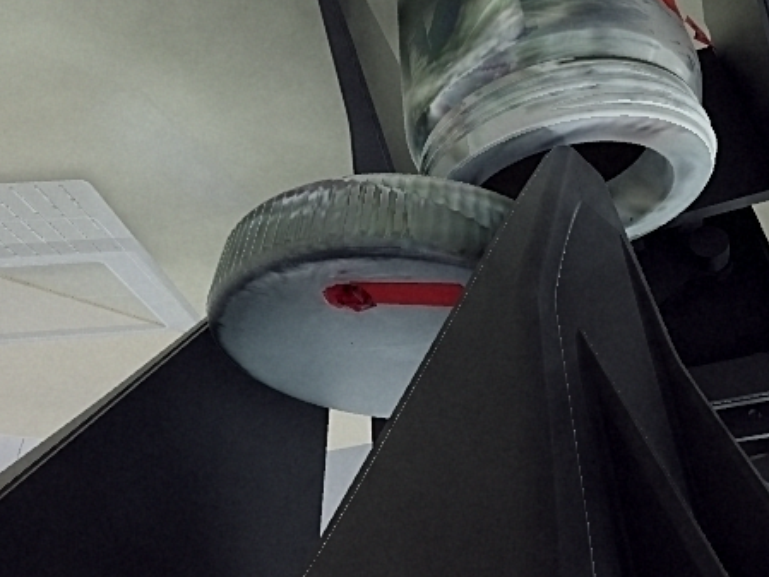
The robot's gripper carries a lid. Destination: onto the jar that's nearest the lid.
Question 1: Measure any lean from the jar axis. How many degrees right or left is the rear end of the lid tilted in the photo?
7° left.
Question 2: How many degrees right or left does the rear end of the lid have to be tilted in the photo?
7° right.
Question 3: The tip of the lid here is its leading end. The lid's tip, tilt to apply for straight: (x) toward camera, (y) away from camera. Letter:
x
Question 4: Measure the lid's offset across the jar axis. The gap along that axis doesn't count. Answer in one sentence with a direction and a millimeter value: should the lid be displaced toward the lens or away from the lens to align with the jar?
It should be displaced 5.0 mm away from the lens.
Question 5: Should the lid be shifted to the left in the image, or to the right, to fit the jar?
It should be shifted to the right.
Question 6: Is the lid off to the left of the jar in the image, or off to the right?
It's off to the left.
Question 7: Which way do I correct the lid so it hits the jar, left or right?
right
